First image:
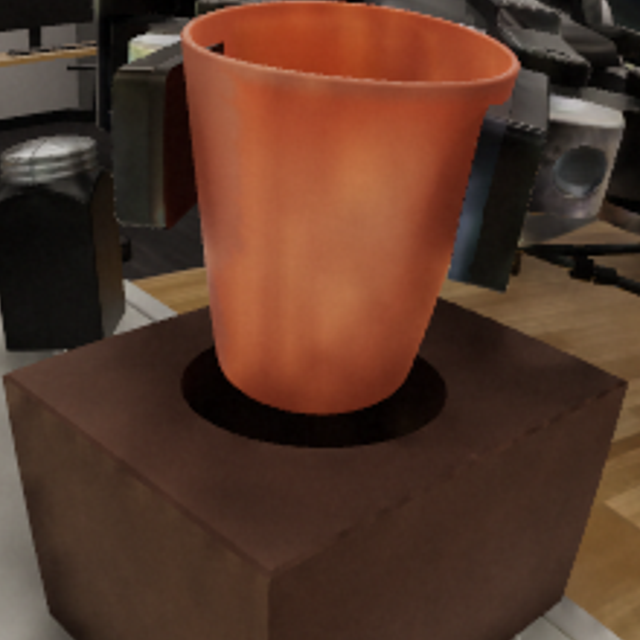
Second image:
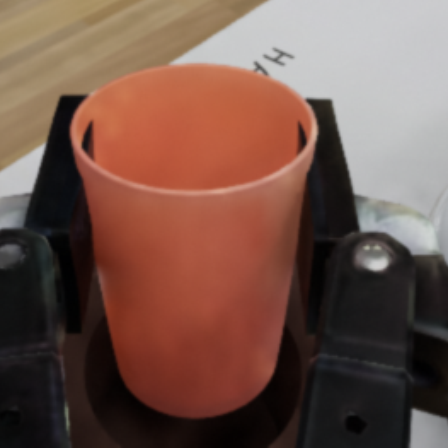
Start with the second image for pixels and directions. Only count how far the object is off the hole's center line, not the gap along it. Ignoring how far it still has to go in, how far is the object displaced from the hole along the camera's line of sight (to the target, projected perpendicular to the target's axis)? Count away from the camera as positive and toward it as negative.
-0.7 mm

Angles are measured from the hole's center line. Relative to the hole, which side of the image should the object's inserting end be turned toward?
Left

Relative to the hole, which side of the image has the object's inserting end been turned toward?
Right

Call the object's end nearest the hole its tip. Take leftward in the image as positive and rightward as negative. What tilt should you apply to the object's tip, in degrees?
6°

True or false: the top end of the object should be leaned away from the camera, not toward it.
False

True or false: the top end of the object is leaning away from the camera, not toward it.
True
